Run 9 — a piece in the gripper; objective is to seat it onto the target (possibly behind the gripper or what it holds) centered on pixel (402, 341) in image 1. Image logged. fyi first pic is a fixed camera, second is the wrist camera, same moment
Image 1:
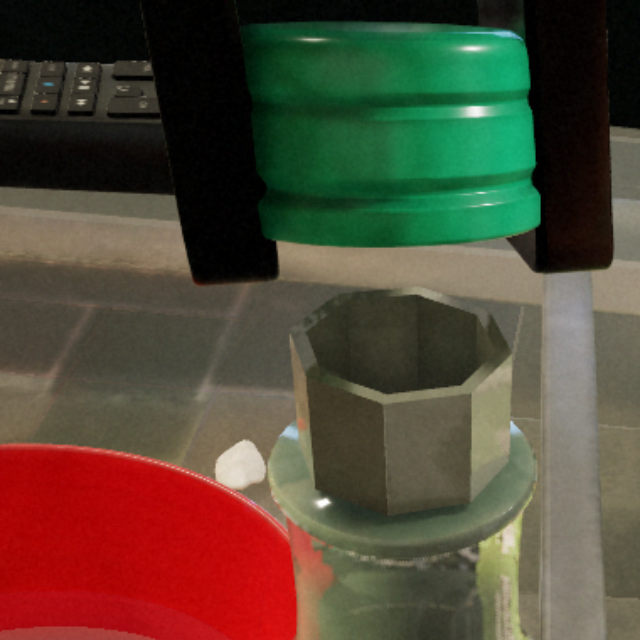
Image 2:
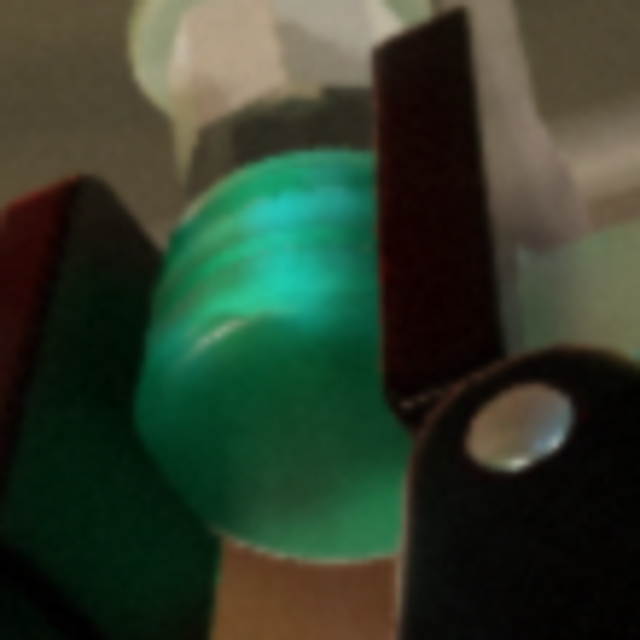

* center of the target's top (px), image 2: (309, 168)
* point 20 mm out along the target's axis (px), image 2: (353, 378)
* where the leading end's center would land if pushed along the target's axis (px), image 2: (308, 167)
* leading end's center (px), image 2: (334, 293)
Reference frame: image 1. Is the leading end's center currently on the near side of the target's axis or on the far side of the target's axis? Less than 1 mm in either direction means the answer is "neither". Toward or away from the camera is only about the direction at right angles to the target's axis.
neither
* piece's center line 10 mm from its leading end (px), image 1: (387, 109)
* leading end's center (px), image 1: (398, 224)
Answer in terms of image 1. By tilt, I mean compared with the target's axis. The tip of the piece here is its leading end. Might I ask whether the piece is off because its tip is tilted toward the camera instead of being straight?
Yes
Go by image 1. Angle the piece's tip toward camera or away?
away
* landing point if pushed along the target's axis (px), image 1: (402, 341)
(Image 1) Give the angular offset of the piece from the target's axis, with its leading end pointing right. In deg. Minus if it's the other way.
3.6
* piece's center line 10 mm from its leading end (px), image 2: (332, 378)
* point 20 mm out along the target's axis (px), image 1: (396, 147)
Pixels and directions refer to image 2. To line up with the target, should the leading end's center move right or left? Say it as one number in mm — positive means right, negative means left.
0.1
